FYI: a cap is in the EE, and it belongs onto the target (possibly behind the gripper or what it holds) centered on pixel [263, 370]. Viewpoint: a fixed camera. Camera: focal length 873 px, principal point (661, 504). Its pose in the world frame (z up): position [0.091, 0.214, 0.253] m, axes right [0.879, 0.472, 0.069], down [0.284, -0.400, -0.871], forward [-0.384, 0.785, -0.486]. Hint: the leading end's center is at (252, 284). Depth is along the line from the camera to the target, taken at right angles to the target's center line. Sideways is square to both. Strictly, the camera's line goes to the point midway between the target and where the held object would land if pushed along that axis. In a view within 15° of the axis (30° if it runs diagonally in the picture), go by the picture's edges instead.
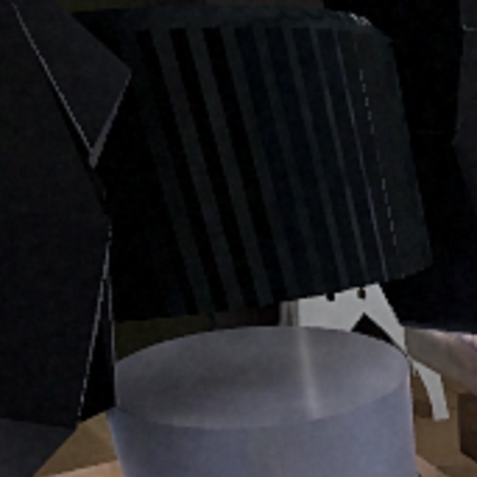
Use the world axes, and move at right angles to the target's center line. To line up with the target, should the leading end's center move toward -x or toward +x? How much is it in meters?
-x, 0.0003 m
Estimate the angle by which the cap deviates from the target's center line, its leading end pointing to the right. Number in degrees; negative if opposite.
6
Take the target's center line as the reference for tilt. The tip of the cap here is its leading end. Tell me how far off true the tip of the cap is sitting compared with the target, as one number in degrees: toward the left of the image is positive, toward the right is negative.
-6°
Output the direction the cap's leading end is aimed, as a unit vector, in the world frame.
[0.19, -0.02, -0.98]
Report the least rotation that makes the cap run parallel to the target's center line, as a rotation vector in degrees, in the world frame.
[1, 11, 0]
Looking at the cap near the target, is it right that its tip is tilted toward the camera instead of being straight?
Yes
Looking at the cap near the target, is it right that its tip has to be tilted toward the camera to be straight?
No
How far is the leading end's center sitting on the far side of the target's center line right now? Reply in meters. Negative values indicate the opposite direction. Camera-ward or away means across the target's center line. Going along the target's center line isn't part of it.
-0.0002
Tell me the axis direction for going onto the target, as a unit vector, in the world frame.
[0.00, 0.00, -1.00]
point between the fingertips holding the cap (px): (269, 396)
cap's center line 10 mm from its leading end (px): (219, 163)
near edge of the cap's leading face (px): (252, 307)
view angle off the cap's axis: 84 degrees
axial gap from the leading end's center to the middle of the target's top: 0.0080 m
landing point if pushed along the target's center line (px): (266, 370)
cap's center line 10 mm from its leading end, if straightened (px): (233, 164)
